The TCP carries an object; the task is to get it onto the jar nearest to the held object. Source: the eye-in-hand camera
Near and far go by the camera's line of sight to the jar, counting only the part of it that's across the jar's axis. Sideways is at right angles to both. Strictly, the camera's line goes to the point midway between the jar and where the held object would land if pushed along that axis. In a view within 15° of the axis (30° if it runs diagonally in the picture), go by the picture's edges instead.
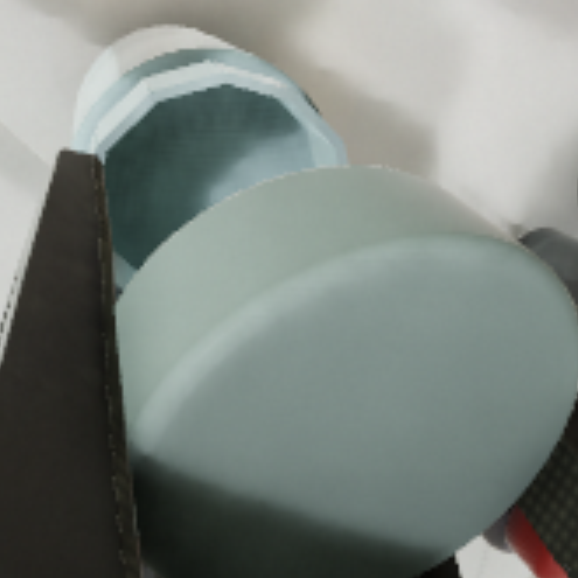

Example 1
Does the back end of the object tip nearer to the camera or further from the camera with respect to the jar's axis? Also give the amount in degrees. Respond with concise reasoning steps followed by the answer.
Leading end at [310, 359]
10 mm back along its center line: [353, 423]
If it were straight, that would be at [345, 412]
The difference has a component of 14.0 px further from the camera
At about 8.75 px/mm, that's 14.0 / 8.75 = 1.6 mm
Its back end leans asin(1.6 / 10) = 9° that way, so its leading end points nearer to the camera
Answer: further, 9 degrees
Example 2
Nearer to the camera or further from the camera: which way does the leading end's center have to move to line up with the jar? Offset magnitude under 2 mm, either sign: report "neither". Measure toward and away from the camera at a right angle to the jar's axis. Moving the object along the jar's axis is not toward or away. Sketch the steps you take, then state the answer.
Leading end at [310, 359], jar at [222, 213]
Gap along the axis ≈ 27.4 mm
Pushed straight on, it lands at [249, 259]
Its miss has a component of 53.3 px further from the camera
Scale that way ≈ 7.14 px/mm
Offset = 53.3 / 7.14 = 7.5 mm
Answer: nearer
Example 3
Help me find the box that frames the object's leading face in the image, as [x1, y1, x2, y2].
[91, 159, 493, 506]
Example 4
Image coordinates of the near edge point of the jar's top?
[152, 92]
